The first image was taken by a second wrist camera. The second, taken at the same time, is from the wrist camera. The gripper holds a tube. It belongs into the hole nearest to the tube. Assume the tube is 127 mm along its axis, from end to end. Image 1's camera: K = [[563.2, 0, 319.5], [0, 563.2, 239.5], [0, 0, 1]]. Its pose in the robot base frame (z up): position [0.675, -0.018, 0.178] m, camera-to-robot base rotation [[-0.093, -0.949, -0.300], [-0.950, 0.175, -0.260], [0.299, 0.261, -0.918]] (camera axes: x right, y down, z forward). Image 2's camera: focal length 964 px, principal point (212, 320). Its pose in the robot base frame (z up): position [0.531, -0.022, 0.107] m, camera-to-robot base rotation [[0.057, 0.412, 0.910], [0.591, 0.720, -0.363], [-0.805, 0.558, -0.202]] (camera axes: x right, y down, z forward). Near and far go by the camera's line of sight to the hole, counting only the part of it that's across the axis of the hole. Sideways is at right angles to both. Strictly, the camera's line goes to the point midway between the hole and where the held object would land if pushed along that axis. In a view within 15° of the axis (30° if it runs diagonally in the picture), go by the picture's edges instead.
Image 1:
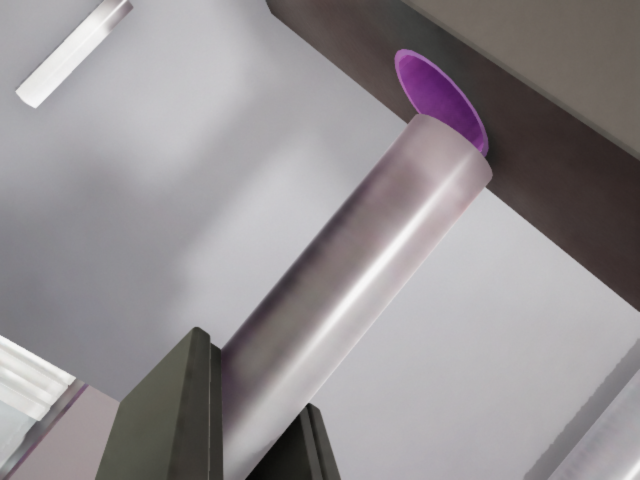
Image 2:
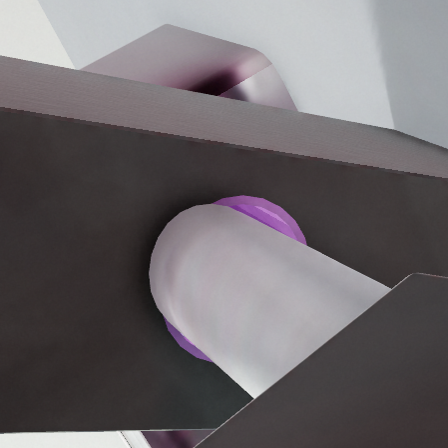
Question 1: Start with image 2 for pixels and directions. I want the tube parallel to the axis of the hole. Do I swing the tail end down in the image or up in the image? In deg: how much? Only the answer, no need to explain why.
down, 1 degree
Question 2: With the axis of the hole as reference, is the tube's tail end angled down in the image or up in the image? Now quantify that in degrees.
up, 1 degree
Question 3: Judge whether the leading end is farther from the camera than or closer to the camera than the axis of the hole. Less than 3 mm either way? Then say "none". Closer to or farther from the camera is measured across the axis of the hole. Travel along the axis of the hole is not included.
closer
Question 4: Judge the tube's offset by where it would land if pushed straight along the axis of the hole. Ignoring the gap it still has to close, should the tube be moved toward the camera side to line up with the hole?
No
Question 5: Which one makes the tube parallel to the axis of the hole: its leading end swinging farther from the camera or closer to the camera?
closer
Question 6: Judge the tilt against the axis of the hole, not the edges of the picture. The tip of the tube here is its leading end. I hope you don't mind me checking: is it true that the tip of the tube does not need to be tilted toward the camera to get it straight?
No
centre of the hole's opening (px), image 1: (439, 106)
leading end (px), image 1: (456, 142)
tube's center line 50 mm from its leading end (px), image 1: (301, 330)
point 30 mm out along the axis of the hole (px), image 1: (333, 201)
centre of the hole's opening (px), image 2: (238, 282)
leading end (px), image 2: (209, 269)
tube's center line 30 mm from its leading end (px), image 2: (300, 331)
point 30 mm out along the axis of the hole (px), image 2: (351, 362)
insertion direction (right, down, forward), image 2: [-0.46, -0.38, 0.80]
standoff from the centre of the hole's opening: 3 mm
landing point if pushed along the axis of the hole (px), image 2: (200, 263)
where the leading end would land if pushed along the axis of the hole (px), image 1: (467, 133)
